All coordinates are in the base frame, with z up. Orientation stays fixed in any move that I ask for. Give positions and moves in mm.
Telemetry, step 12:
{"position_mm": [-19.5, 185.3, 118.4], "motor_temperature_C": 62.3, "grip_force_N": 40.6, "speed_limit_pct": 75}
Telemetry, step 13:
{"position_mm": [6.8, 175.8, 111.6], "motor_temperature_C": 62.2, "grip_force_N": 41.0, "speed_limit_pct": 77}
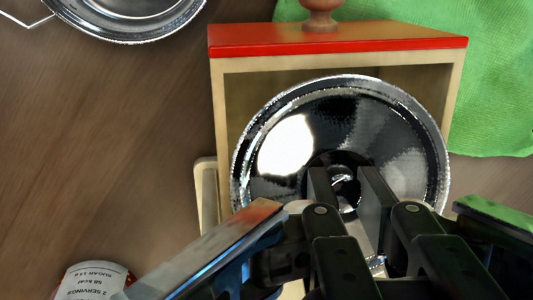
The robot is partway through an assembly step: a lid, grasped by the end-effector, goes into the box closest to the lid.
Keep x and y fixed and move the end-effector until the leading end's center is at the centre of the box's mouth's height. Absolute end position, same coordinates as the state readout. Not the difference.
[6.8, 175.8, 97.2]
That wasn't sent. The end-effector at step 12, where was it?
[-19.5, 185.3, 118.4]
